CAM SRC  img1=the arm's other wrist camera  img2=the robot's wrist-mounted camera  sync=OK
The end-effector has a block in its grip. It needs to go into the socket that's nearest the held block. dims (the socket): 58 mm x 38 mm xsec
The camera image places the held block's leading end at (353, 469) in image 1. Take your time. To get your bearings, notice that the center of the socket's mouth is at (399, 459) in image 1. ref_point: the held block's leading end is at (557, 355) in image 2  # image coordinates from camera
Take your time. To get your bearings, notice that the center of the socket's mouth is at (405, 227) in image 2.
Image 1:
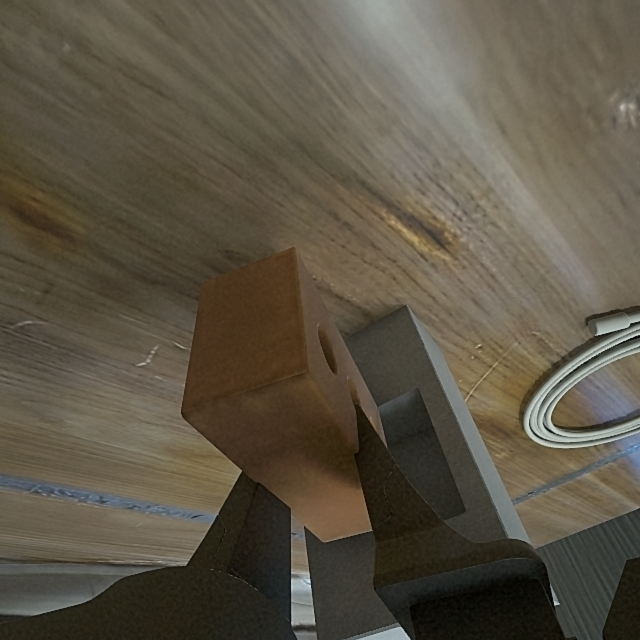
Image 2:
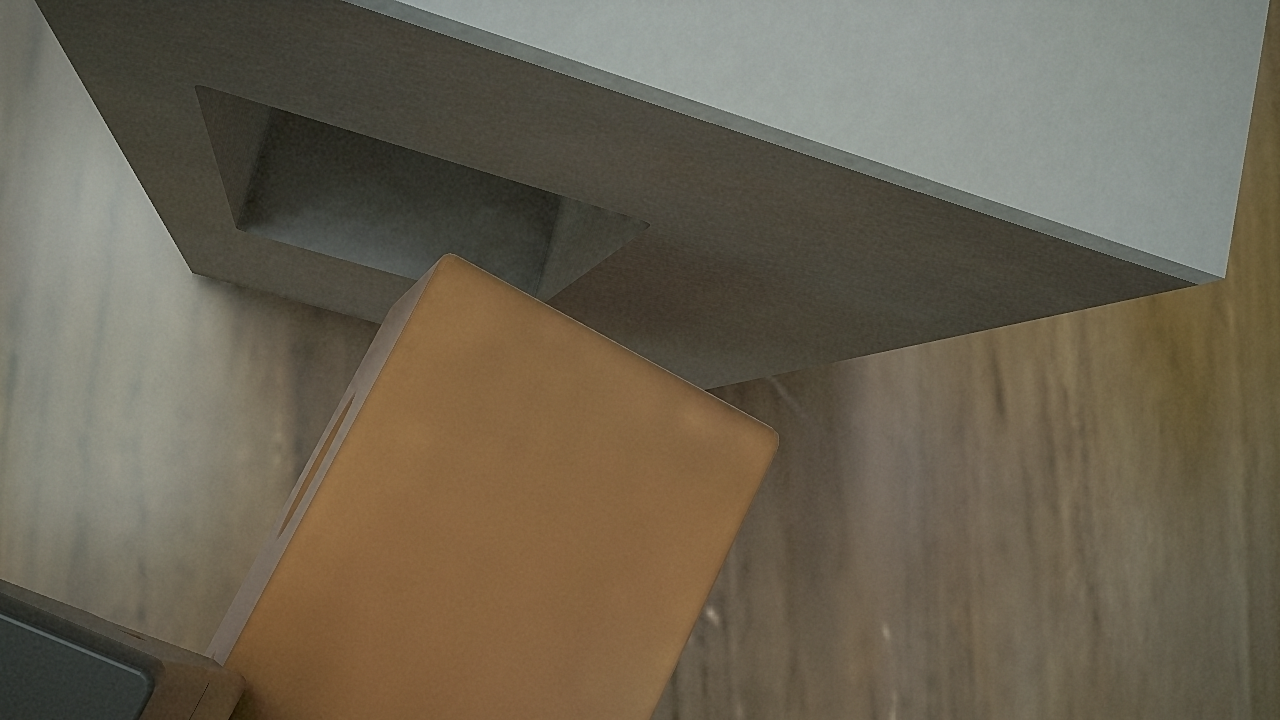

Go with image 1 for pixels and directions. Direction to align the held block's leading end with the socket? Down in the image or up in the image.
up

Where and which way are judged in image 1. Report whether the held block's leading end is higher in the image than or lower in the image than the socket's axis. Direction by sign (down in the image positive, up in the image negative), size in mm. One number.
+15

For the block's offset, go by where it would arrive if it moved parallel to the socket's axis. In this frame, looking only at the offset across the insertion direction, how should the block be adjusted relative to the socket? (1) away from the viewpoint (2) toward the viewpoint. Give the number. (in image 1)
2

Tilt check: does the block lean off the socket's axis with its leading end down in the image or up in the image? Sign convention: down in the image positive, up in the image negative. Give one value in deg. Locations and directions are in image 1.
+11

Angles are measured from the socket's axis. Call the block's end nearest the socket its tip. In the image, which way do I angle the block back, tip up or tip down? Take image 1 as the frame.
Tip up

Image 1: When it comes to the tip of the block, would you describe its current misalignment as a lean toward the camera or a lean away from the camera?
Away

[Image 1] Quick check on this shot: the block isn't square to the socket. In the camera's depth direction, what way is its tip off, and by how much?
Away from the camera, 6°

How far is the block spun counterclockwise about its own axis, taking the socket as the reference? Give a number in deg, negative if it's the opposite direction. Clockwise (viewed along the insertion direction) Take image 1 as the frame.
-2

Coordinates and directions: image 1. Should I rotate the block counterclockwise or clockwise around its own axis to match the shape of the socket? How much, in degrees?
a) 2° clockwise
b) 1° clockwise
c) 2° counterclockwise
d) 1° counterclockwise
c
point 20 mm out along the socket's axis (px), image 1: (378, 443)
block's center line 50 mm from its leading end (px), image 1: (310, 409)
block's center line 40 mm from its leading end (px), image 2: (379, 705)
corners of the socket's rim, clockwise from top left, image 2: (193, 82), (653, 223), (531, 312), (236, 229)
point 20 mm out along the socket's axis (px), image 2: (354, 413)
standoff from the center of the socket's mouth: 9 mm
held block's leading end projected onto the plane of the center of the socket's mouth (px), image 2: (577, 277)
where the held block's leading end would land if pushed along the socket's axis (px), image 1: (362, 475)
